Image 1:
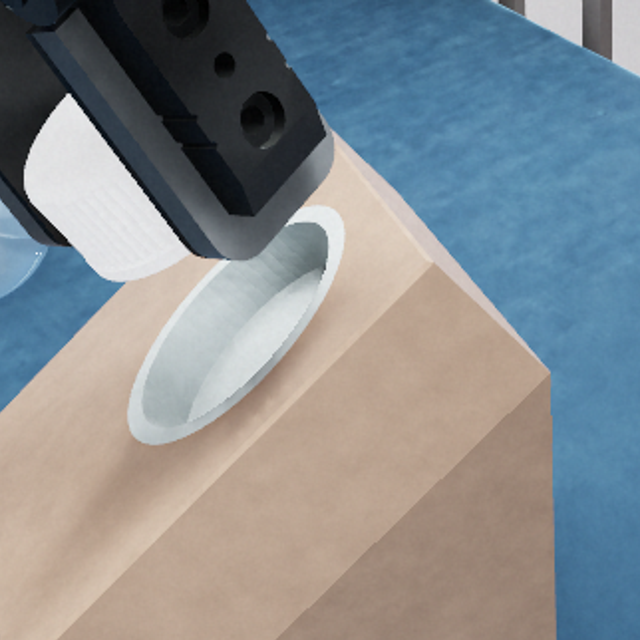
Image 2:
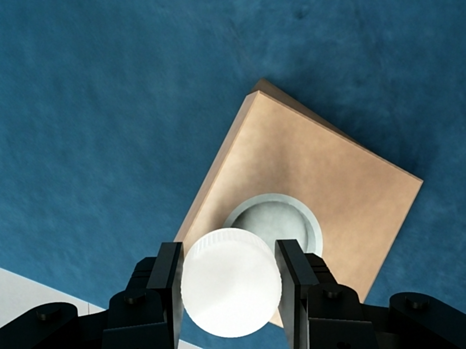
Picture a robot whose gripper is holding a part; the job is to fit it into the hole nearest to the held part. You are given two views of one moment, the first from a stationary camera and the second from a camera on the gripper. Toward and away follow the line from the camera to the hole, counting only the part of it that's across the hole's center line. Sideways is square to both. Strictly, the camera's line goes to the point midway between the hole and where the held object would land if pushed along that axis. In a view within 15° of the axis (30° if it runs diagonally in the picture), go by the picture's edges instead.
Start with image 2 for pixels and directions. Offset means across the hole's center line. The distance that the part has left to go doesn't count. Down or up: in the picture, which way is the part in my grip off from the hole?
down

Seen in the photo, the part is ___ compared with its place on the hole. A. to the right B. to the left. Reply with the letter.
B

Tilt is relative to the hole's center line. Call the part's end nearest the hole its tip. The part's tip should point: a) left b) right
a

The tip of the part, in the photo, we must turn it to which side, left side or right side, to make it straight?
left
